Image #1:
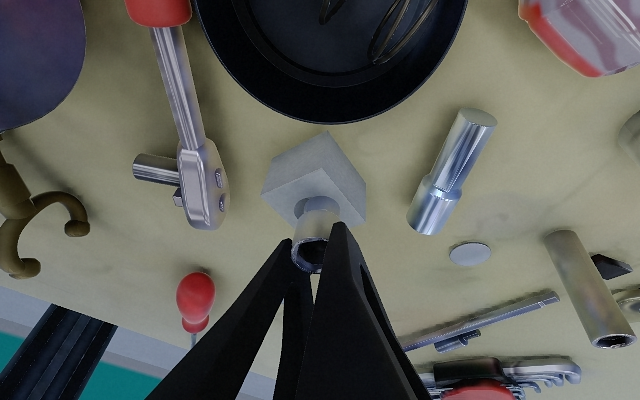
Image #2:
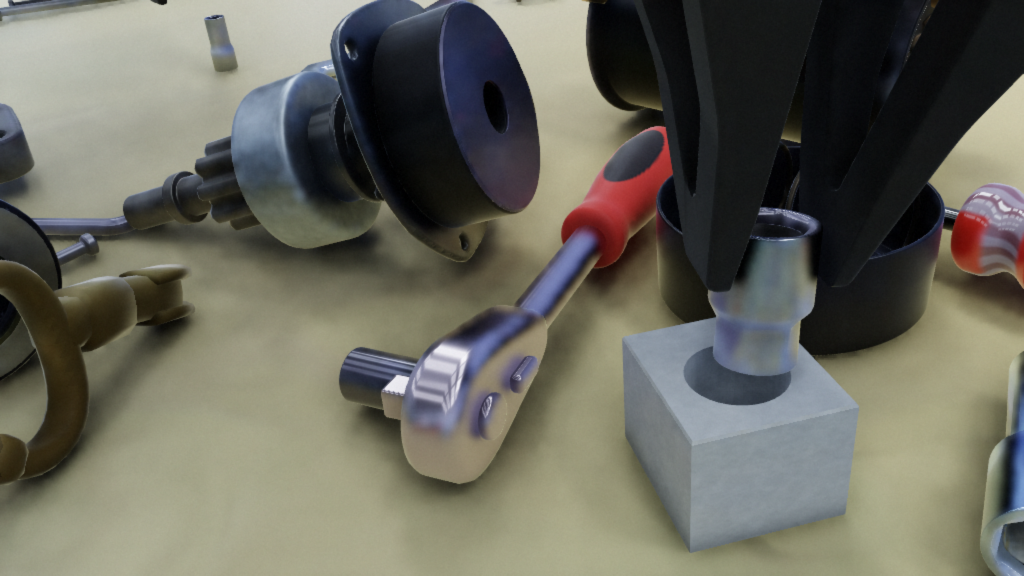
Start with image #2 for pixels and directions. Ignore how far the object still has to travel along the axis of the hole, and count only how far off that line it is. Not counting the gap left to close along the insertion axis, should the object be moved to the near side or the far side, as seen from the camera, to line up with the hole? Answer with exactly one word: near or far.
near
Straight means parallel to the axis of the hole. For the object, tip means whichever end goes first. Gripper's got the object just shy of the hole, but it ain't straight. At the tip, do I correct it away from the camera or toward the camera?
Away
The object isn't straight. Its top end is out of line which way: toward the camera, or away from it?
away
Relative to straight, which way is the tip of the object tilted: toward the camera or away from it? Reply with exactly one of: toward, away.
toward
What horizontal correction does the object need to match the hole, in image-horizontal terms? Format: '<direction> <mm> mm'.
left 2.9 mm
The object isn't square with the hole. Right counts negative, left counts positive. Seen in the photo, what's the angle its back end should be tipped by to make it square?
2°
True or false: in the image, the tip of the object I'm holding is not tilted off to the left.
False
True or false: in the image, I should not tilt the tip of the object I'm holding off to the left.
True
